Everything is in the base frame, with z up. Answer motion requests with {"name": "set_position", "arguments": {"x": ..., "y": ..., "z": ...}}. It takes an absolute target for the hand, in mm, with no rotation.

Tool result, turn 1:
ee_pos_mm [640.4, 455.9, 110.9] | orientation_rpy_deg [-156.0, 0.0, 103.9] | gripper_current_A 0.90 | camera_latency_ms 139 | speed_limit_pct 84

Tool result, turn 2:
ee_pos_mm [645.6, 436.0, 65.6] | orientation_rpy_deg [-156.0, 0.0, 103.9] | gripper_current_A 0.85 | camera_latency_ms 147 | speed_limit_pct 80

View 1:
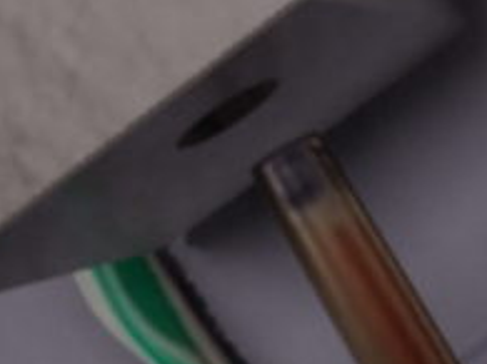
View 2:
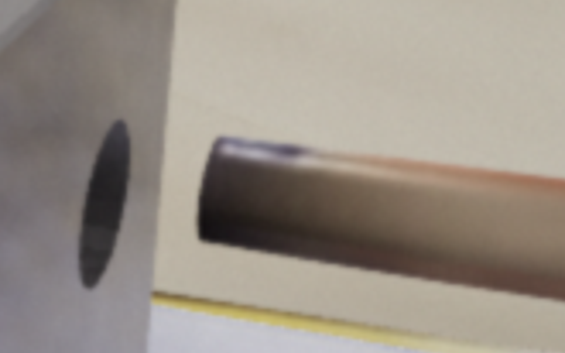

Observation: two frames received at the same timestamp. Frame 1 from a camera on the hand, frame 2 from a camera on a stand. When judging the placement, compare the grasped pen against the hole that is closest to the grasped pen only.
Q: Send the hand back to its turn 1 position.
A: {"name": "set_position", "arguments": {"x": 640.4, "y": 455.9, "z": 110.9}}

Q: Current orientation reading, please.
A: [-156.0, 0.0, 103.9]
